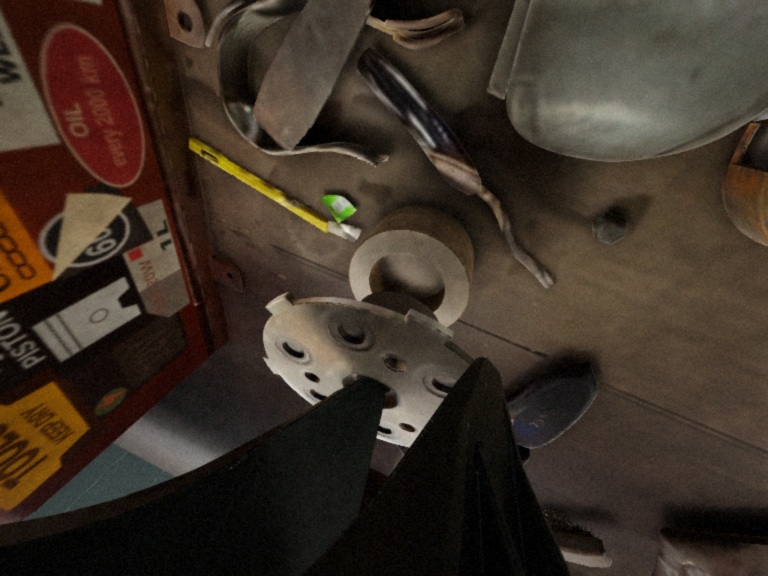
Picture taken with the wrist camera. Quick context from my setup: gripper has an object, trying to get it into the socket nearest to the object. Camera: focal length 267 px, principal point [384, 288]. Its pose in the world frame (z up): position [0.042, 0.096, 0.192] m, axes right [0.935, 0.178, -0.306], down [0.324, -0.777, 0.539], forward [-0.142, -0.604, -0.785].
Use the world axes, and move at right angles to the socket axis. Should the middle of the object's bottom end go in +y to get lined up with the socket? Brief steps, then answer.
Move right ≈ -4.0 mm, along [1.00, -0.09, 0.00]
Move away from the camera ≈ 3.2 mm, along [-0.09, -1.00, 0.00]
y: -4.0 × -0.09 + 3.2 × -1.0 = -2.8 mm
So: no
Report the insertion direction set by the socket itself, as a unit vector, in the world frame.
[0.00, 0.00, -1.00]
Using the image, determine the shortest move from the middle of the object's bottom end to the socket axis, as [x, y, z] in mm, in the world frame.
[-4.3, -2.8, 0.0]
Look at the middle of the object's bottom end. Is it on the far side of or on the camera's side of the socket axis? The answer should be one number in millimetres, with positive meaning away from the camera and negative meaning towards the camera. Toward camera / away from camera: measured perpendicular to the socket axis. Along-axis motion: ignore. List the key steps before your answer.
Leading end at [397, 323], socket at [405, 287]
Gap along the axis ≈ 38.1 mm
Pushed straight in, it lands at [412, 286]
Its miss has a component of 3.9 px towards the camera
Scale that way ≈ 1.21 px/mm
Offset = 3.9 / 1.21 = 3.2 mm
So: -3.2
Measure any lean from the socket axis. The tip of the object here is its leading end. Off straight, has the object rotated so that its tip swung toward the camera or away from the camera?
Toward the camera
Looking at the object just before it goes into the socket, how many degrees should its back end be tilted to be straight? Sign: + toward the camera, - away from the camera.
+7°
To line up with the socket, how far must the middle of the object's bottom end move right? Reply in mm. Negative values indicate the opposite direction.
-4.0
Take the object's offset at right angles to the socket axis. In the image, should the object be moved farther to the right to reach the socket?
No
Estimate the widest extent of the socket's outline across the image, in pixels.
78
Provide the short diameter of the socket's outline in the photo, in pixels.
63
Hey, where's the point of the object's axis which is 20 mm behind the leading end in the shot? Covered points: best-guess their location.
[385, 352]
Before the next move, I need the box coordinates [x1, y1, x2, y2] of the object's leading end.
[357, 290, 440, 351]
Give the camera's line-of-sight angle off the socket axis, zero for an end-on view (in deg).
36
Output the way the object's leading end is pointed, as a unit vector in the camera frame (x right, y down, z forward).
[0.33, -0.63, 0.70]
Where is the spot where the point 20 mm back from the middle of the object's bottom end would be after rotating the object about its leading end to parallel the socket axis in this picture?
[386, 349]
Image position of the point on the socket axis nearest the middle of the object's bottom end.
[389, 324]
